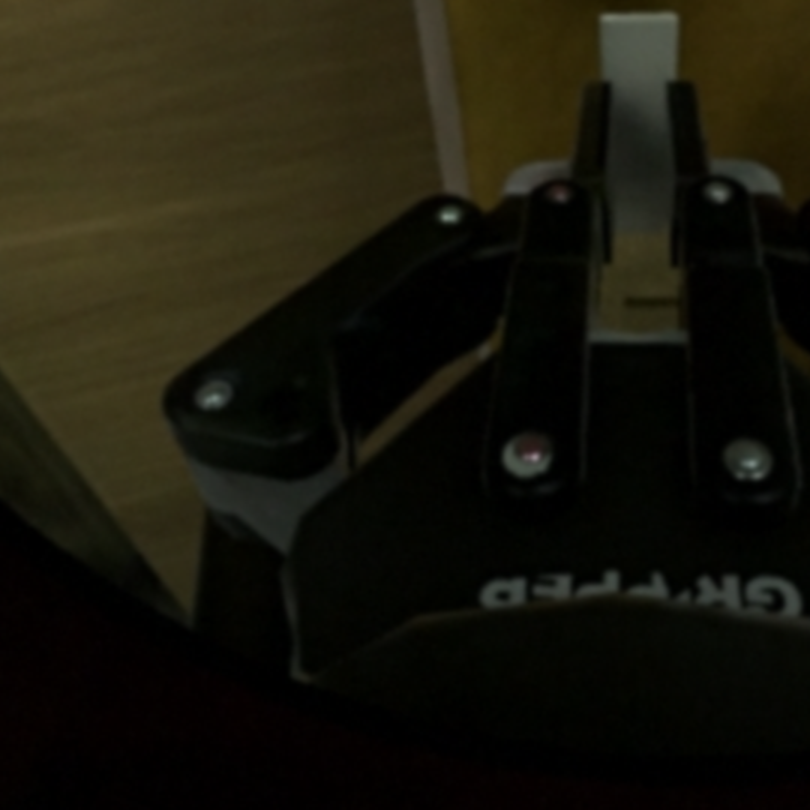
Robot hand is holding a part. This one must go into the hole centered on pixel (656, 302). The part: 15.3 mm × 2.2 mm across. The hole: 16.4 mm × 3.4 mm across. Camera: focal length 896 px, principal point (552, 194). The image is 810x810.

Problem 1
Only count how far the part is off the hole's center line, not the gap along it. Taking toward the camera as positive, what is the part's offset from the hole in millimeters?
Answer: -2.4 mm

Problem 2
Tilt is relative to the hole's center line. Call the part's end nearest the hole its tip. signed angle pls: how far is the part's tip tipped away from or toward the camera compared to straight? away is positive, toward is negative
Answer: -3°

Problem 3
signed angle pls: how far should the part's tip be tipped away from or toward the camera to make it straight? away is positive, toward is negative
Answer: +3°

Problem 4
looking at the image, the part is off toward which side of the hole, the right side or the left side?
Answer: the left side

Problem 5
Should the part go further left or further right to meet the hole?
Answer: right

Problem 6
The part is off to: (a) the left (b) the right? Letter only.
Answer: a
